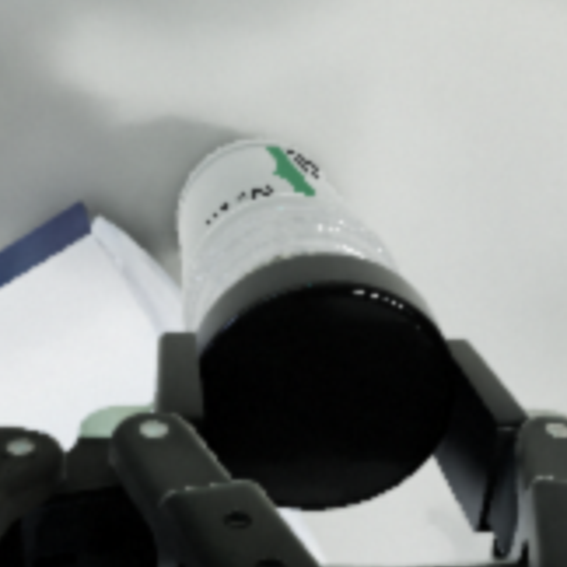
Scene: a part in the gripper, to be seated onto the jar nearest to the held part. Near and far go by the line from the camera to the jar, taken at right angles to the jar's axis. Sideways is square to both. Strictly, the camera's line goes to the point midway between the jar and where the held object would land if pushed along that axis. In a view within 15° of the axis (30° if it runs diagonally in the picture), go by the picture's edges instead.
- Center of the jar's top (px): (306, 342)
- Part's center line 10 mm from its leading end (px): (323, 399)
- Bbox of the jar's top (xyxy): [197, 235, 412, 438]
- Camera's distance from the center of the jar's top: 17.1 cm
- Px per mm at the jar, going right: 5.1
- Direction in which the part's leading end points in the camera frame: [0.02, -0.49, 0.87]
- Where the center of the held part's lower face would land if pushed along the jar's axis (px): (313, 361)

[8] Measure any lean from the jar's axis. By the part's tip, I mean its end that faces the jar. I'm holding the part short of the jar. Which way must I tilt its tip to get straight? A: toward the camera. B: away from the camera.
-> B

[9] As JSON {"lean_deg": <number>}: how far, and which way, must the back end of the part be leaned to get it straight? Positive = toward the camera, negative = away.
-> {"lean_deg": 6}

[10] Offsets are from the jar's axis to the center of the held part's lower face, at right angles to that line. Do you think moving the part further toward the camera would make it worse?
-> No

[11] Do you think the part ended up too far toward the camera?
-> No

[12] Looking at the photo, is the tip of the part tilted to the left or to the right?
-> To the right.

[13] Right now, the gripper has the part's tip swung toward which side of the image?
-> Right
